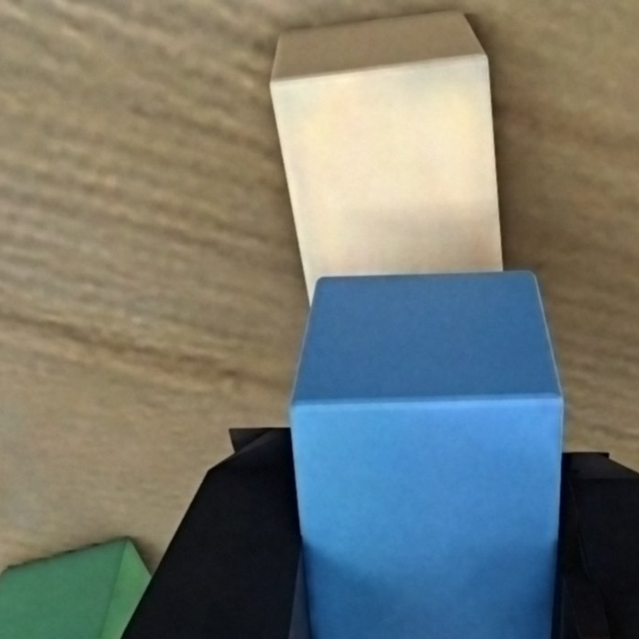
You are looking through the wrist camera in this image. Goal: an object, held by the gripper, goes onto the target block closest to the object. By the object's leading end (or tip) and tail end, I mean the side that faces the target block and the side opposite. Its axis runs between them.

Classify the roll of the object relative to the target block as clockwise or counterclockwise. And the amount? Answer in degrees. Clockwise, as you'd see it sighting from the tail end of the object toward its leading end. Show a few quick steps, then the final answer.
Across its leading end, its midline runs from (329, 464) to (536, 462)
Matched to the target block, that would run from (330, 472) to (536, 454)
So it's rolled about 5° clockwise
So: clockwise, 5°
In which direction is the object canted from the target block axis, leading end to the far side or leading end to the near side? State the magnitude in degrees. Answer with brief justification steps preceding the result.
If it were straight, the object would be seen about 37° from end-on
It's seen about 37° from end-on
Its tail end leans 37 - 37 = 0°
So: 0°
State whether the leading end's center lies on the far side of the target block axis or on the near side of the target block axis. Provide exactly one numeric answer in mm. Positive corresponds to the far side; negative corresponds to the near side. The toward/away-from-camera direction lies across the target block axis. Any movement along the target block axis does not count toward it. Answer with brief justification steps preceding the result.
Leading end at (433, 463), target block at (404, 269)
Gap along the axis ≈ 24.7 mm
Pushed straight on, it lands at (419, 369)
Its miss has a component of 100.5 px to the far side
Scale that way ≈ 5.73 px/mm
Offset = 100.5 / 5.73 = 17.5 mm
So: 17.5
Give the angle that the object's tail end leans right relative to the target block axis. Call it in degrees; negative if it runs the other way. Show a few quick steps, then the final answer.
Leading end at (433, 463)
20 mm back along its center line: (434, 565)
If it were straight, that would be at (448, 564)
The difference has a component of 13.5 px left
At about 8.45 px/mm, that's 13.5 / 8.45 = 1.6 mm
Its tail end leans asin(1.6 / 20) = 5° that way, so its leading end points right
So: -5
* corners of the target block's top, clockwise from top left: (265, 79), (490, 52), (515, 422), (334, 446)
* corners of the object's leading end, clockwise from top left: (315, 270), (548, 268), (527, 618), (340, 620)
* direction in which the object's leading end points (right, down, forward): [-0.01, -0.50, 0.87]
